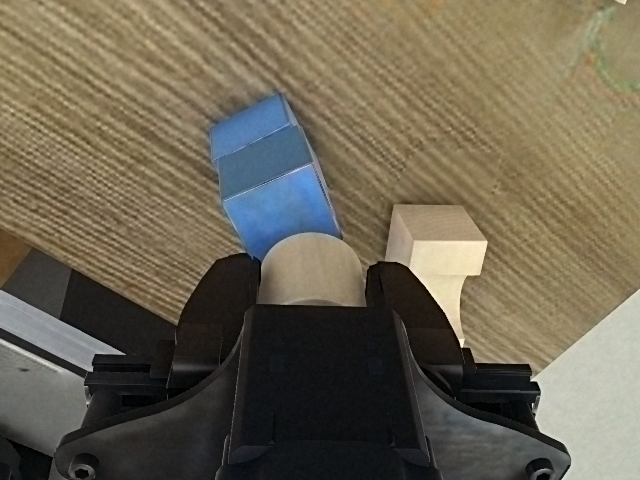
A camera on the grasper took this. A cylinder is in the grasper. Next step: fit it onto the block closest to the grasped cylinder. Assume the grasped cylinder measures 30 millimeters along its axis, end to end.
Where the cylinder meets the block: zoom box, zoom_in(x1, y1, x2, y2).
zoom_in(150, 100, 390, 340)
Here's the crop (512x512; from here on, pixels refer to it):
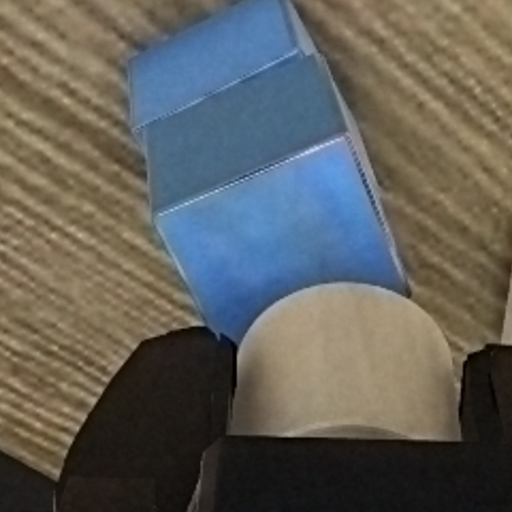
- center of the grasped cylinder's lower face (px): [344, 372]
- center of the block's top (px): [287, 258]
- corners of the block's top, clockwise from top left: [145, 214], [348, 131], [420, 299], [230, 375]
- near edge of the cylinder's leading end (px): [323, 282]
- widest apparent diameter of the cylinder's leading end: 217 px
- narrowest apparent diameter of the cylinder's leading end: 175 px
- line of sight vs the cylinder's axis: 36 deg
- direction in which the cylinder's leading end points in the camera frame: [-0.02, -0.55, 0.84]
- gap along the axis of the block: 16.7 mm
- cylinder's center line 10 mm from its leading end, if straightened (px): [354, 415]
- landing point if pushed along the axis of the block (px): [327, 307]
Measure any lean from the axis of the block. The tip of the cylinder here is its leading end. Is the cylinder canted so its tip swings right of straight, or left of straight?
Right
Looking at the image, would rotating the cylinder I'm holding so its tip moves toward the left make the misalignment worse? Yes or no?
No
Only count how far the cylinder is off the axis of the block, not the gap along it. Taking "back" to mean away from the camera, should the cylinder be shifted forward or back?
forward
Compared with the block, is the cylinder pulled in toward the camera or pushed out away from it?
Pushed out
